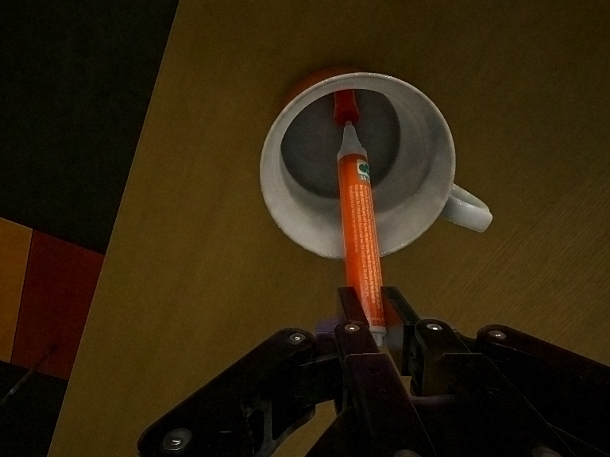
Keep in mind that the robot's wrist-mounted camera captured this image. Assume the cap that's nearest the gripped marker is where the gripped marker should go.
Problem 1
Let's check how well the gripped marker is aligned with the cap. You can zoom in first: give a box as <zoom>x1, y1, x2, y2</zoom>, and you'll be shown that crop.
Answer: <zoom>300, 70, 400, 170</zoom>
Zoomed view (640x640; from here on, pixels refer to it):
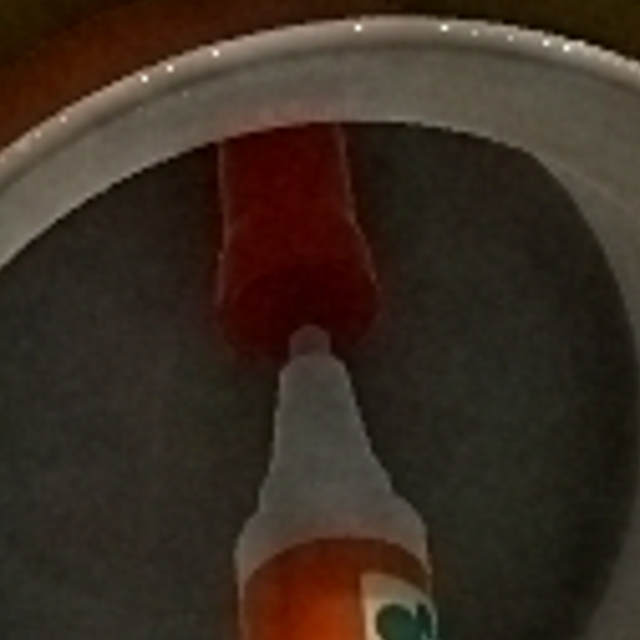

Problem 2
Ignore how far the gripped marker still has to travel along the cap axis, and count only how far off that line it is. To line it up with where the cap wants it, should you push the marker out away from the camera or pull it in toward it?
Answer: Push out

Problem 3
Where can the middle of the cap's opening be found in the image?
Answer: x=298, y=311

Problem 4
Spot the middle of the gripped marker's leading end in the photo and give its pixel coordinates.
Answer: x=308, y=334

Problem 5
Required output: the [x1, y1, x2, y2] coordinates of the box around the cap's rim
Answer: [231, 264, 365, 356]

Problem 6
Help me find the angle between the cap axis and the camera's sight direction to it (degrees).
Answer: 49.7

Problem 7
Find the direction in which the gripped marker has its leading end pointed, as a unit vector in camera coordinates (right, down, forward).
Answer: [-0.02, -0.89, 0.46]

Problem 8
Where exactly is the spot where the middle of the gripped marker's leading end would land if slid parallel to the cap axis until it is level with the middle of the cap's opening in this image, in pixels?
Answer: x=304, y=297

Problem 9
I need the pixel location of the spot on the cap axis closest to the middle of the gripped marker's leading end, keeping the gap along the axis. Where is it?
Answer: x=302, y=348
